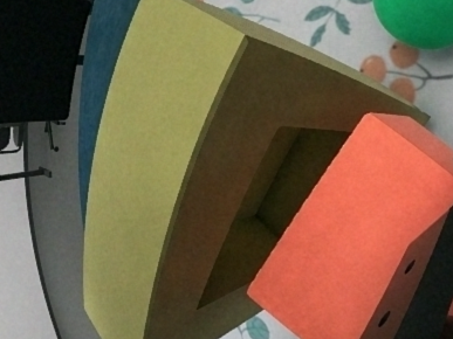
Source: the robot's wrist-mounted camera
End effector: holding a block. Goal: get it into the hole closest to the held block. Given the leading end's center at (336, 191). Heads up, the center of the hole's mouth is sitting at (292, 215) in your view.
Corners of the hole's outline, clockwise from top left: (279, 125), (377, 134), (299, 256), (195, 310)
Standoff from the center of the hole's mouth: 6 mm
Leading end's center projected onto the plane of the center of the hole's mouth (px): (323, 181)
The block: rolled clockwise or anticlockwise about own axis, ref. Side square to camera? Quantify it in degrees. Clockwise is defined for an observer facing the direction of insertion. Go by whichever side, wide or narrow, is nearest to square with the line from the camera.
Anticlockwise, 23°
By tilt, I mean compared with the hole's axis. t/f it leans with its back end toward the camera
false
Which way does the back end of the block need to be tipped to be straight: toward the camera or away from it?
The back end needs to be tipped toward the camera.
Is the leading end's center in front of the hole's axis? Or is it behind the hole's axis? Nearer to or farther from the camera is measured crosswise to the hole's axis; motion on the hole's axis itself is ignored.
Behind
